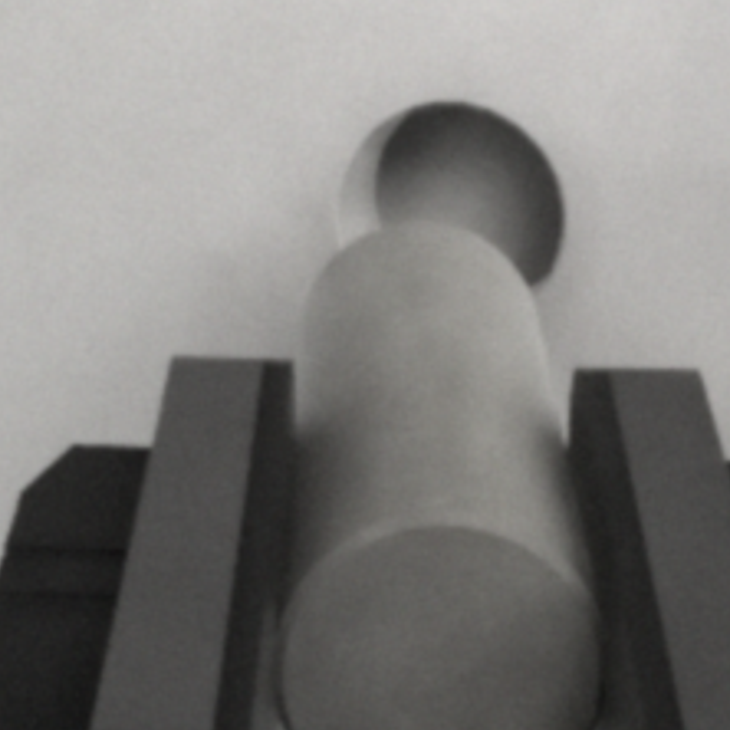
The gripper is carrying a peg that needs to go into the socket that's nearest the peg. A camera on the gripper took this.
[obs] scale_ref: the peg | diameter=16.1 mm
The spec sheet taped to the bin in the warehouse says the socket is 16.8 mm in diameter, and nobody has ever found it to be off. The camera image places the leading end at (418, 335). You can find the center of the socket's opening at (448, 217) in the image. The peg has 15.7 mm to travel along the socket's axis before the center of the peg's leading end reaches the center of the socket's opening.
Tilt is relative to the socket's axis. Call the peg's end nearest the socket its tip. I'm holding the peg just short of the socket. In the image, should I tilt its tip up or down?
Down

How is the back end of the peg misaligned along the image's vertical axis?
Tilted down

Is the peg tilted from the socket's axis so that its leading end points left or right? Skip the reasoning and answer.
Left

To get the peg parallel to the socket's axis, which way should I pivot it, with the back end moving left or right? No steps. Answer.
Left

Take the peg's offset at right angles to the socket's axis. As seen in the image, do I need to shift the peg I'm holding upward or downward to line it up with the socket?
upward

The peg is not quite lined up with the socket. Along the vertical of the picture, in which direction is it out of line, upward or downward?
Downward
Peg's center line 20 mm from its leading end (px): (426, 445)
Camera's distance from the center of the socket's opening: 18.4 cm
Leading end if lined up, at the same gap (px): (408, 249)
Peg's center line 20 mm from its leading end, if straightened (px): (356, 397)
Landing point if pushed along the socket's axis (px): (457, 295)
